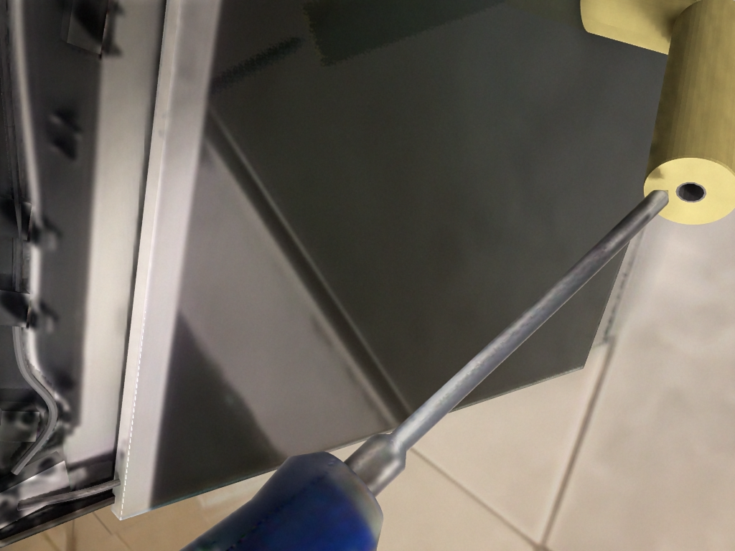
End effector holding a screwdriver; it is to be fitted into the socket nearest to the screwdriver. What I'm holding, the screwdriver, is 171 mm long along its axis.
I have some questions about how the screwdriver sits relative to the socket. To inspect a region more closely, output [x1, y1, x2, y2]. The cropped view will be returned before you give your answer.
[550, 120, 730, 300]
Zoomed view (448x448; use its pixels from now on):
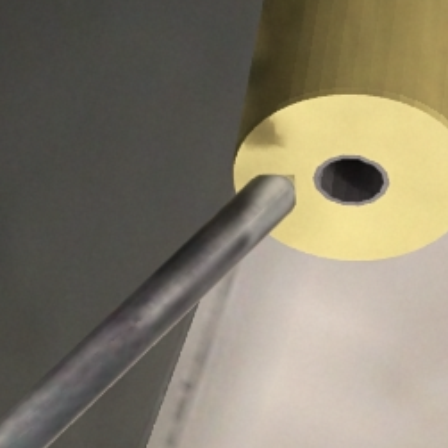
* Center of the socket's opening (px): x=350, y=180
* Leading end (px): x=294, y=174
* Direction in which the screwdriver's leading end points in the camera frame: [0.69, -0.57, 0.44]
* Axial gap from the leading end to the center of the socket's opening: 2.3 mm
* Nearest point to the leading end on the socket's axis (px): x=348, y=201
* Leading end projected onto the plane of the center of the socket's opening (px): x=297, y=153
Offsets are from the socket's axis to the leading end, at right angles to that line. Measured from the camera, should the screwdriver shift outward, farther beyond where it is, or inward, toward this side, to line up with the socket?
Outward
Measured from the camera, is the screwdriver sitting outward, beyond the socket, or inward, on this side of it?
Inward
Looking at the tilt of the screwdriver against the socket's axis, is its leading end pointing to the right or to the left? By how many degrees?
25 degrees right
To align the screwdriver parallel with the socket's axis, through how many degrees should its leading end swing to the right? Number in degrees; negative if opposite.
-25
